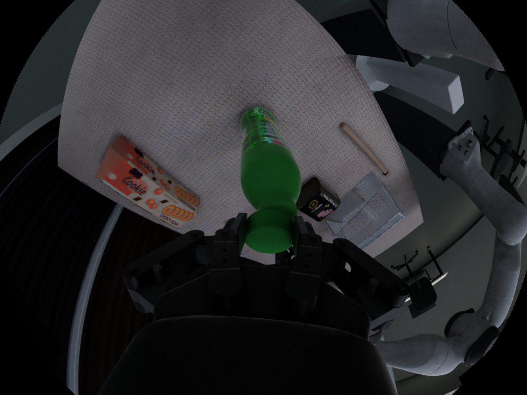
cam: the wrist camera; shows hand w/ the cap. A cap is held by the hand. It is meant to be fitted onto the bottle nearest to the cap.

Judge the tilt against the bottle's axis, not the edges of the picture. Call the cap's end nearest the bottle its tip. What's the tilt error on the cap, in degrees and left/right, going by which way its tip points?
10° right

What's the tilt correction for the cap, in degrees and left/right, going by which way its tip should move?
10° left

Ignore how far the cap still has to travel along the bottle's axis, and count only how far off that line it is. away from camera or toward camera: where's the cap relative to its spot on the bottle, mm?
away from camera, 2.1 mm

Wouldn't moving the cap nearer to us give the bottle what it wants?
Yes

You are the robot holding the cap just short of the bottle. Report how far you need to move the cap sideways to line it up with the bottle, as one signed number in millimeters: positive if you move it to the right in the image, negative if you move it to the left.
+9.3 mm

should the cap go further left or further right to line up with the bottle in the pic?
further right
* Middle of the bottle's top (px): x=279, y=216
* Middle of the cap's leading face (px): x=269, y=225
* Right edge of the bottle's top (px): x=297, y=213
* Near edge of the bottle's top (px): x=277, y=203
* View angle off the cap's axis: 52°
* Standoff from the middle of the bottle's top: 5.6 mm
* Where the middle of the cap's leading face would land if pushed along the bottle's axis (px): x=269, y=220
